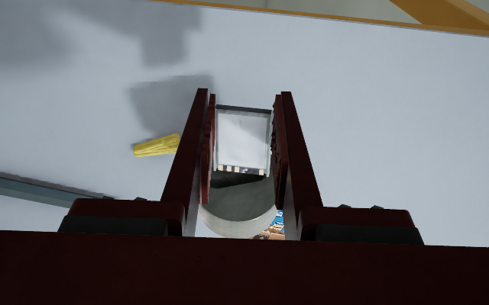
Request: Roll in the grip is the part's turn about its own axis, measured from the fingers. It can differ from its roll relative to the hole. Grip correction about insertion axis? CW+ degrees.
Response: -8°
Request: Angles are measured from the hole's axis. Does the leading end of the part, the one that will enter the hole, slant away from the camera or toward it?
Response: toward
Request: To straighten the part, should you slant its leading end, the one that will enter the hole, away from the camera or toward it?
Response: away
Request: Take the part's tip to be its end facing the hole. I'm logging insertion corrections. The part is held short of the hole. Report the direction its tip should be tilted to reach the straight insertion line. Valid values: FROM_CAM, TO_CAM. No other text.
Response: FROM_CAM
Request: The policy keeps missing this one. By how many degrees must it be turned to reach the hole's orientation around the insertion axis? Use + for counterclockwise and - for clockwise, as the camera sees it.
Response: 21°
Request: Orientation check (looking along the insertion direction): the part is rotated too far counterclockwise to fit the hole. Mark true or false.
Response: False
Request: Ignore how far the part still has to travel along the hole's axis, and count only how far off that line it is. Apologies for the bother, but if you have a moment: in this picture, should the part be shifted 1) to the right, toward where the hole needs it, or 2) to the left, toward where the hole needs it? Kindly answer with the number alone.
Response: 2
